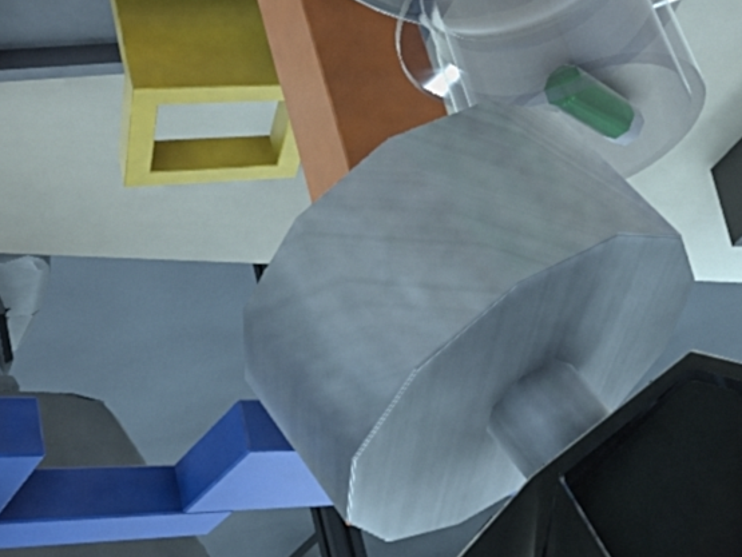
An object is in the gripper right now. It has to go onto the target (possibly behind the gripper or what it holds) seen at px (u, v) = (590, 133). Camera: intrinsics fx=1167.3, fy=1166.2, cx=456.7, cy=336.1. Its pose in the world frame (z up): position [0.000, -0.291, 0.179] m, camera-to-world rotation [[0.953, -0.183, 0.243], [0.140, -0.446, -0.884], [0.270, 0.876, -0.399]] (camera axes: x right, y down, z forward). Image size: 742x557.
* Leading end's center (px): x=416, y=265
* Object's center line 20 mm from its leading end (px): x=542, y=413
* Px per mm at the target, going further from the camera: 5.1
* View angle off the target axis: 59°
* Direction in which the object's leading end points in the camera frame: [-0.58, -0.69, 0.44]
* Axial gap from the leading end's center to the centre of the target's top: 10 mm
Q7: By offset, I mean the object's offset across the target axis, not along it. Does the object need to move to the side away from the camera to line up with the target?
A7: Yes
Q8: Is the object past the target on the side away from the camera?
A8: No
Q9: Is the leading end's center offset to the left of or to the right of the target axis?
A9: Left
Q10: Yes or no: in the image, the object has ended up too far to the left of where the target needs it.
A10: Yes
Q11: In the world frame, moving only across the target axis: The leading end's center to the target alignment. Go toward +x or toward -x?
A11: +x
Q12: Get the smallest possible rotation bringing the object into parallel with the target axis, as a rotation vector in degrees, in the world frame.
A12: [10, -18, 0]
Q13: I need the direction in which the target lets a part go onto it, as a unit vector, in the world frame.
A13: [0.00, 0.00, -1.00]
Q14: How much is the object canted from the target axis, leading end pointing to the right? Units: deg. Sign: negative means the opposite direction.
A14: -21
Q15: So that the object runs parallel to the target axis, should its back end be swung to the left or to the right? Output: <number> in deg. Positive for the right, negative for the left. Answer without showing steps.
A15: -21
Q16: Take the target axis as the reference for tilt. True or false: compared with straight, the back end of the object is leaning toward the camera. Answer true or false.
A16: true
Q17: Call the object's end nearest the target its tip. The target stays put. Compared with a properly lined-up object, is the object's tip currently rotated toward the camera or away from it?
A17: The tip is rotated 3° away from the camera.
